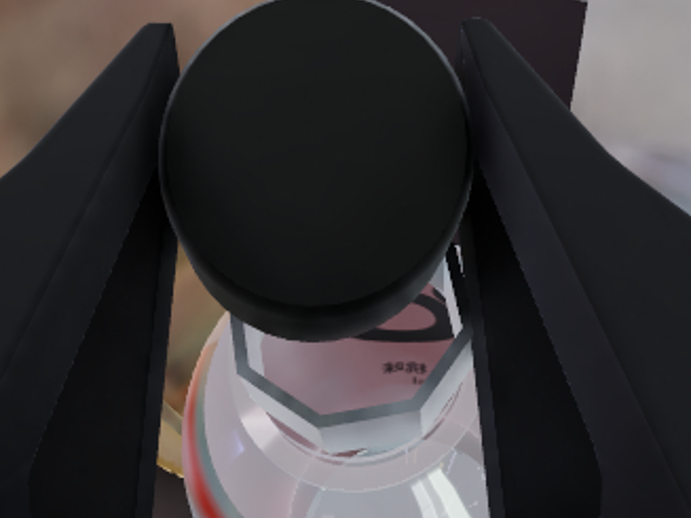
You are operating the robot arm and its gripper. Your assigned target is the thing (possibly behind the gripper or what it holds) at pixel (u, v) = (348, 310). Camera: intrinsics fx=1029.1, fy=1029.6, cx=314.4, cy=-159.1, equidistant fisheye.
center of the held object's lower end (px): [317, 189]
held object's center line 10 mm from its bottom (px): [317, 164]
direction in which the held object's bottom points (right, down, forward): [0.00, 0.55, 0.84]
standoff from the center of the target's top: 7.9 mm
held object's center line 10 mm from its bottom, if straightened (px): [305, 143]
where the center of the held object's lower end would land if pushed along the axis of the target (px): [324, 220]
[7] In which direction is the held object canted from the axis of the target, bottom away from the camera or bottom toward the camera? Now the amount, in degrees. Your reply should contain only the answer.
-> away, 14°
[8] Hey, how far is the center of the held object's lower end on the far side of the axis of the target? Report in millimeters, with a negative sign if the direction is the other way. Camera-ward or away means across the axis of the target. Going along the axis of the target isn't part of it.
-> +11.3
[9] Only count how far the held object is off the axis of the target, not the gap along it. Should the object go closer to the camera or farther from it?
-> Closer
